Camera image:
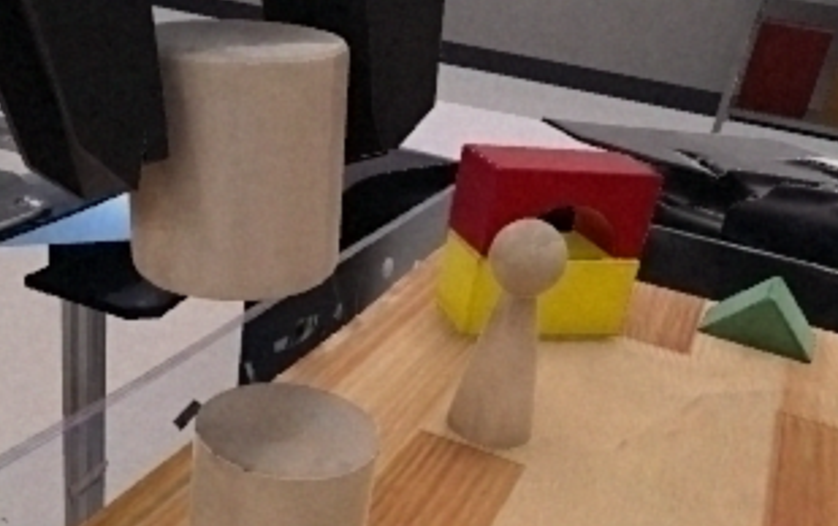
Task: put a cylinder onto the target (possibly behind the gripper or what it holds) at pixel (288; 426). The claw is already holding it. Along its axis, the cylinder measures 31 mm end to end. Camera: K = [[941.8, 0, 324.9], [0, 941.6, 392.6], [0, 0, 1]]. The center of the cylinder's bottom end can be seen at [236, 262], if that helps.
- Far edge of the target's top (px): [290, 382]
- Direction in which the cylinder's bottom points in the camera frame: [-0.04, 0.87, 0.49]
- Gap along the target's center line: 25 mm
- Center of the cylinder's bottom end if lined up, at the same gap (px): [306, 276]

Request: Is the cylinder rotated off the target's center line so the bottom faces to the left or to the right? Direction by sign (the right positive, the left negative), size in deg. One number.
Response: 4

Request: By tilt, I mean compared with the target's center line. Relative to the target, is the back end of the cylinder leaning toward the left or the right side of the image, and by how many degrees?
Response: Toward the left side, 4 degrees

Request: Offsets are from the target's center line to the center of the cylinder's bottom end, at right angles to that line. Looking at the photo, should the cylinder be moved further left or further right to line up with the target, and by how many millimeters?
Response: Further right, 10 mm

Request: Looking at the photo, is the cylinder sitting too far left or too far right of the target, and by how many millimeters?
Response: Too far left, 10 mm
